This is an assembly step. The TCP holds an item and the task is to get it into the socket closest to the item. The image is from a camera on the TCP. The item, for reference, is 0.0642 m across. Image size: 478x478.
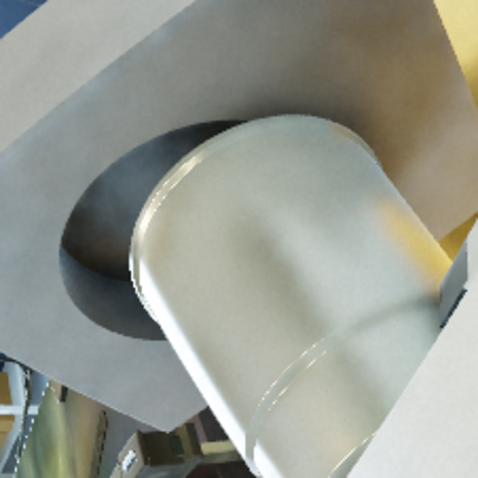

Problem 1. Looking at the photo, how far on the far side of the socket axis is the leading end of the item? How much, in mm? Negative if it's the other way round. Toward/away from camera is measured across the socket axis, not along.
3.0

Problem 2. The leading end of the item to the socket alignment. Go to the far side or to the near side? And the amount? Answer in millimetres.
near side, 3.0 mm

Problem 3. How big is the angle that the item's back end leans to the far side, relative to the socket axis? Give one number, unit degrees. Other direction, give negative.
-5

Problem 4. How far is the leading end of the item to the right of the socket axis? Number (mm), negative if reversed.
13.0

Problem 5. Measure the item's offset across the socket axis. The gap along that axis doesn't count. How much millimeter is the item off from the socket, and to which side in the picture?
13.0 mm to the right

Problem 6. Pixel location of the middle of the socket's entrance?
(204, 243)

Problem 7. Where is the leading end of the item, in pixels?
(264, 237)

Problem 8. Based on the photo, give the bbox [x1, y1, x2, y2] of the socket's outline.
[58, 119, 336, 340]

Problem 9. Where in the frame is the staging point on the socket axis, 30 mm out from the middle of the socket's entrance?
(252, 342)

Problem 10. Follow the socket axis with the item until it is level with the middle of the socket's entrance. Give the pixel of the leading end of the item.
(258, 226)

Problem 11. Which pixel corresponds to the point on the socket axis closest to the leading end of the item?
(210, 255)
